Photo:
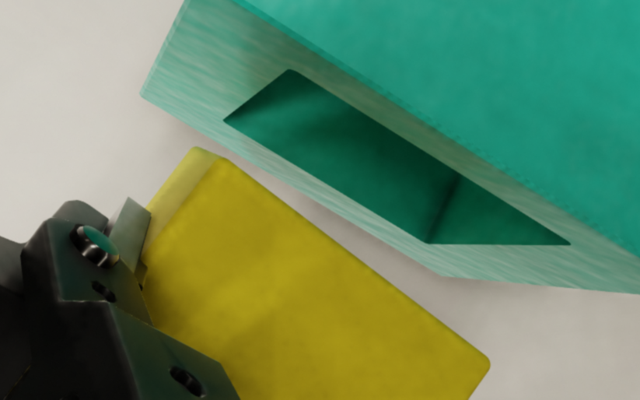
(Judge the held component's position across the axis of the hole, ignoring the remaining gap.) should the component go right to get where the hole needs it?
yes
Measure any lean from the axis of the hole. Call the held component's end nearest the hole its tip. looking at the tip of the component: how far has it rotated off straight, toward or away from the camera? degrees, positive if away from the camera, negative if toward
-7°
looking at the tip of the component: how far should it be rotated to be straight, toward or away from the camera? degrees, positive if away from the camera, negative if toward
+7°
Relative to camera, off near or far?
Near
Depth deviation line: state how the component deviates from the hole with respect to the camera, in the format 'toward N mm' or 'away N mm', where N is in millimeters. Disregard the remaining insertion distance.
toward 2.3 mm
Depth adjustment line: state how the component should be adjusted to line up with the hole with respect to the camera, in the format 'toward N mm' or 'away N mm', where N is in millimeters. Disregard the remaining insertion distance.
away 2.3 mm
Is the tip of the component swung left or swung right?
It's swung right.
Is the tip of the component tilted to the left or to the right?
The tip is tilted to the right.
